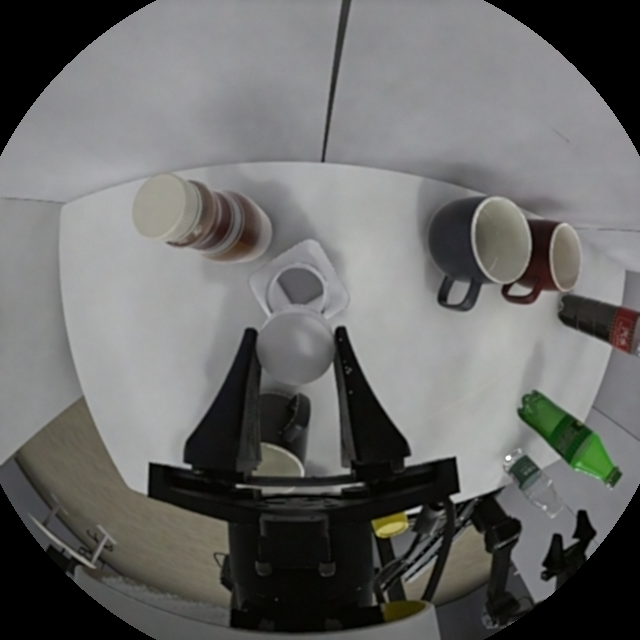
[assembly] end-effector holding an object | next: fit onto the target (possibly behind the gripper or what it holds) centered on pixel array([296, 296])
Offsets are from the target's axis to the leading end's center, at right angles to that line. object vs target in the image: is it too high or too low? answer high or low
low
